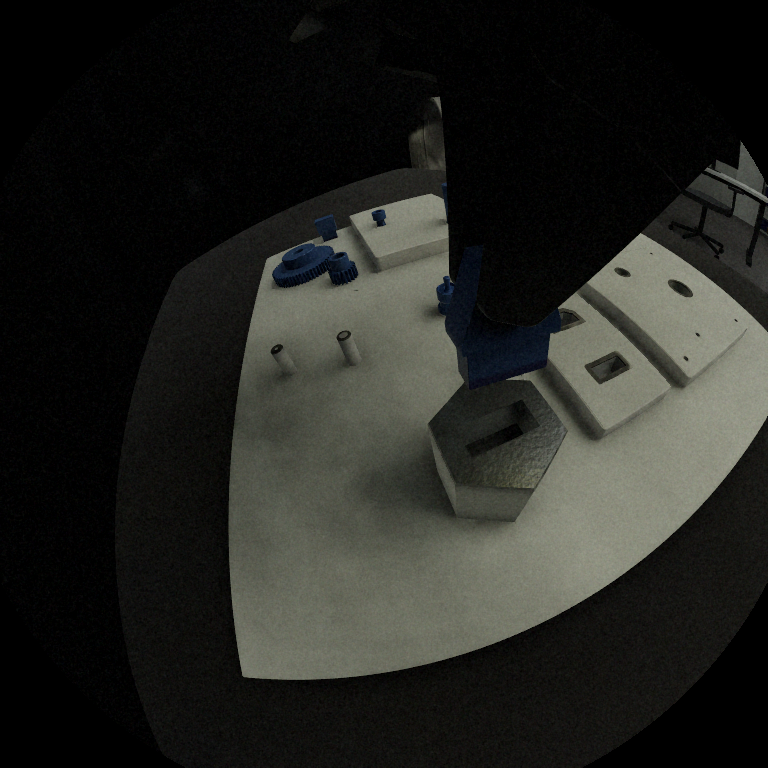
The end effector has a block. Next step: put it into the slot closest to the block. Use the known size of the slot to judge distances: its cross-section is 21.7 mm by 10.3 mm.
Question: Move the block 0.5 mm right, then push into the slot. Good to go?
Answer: Not yet. Swing the block's back end 3 degrees right and 8 degrees toward the camera, pivoting on its lower end. Twist it 5 degrees counterclockwise, as seen from its back end. Then make that move, and guide it straight in.
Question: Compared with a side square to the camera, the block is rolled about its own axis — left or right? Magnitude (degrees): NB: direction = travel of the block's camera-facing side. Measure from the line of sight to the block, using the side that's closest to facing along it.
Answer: right, 27 degrees
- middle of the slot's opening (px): (498, 427)
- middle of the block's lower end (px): (503, 368)
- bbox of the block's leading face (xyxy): [458, 350, 546, 390]
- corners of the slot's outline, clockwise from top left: (455, 427), (521, 399), (540, 425), (471, 457)
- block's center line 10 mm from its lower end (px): (503, 328)
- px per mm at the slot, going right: 3.5
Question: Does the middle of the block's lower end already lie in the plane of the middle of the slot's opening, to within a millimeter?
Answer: no
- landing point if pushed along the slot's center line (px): (496, 427)
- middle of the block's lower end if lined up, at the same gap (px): (505, 368)
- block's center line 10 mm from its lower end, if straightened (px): (505, 333)
